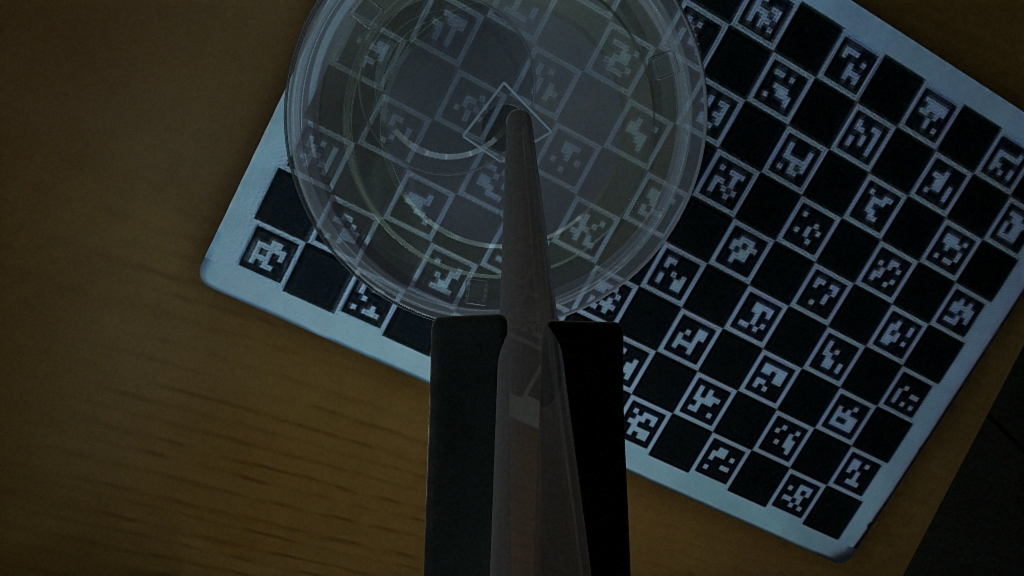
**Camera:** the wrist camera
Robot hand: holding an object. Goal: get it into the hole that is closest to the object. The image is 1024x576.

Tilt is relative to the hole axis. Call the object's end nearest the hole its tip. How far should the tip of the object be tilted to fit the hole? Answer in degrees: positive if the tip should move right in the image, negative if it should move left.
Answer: -9°
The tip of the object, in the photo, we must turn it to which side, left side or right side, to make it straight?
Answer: left
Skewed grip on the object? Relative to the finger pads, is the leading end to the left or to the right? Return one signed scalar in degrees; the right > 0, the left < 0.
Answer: 0
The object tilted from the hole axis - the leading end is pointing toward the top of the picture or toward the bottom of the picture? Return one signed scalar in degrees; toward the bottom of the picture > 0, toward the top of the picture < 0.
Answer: -1
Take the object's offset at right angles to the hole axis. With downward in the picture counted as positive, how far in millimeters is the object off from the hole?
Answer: -0.7 mm
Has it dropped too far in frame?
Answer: No
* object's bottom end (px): (519,121)
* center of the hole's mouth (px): (509,123)
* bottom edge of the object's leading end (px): (519,134)
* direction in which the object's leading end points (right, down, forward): [0.00, -0.31, 0.95]
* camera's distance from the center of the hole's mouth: 23.1 cm
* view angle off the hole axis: 11 degrees
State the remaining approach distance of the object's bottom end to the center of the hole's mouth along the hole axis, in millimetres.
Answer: Can't tell exactly when looking along the axis: roughly 0 to 13 mm. A look from the side would help.
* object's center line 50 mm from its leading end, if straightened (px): (561,156)
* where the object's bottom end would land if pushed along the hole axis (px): (517,120)
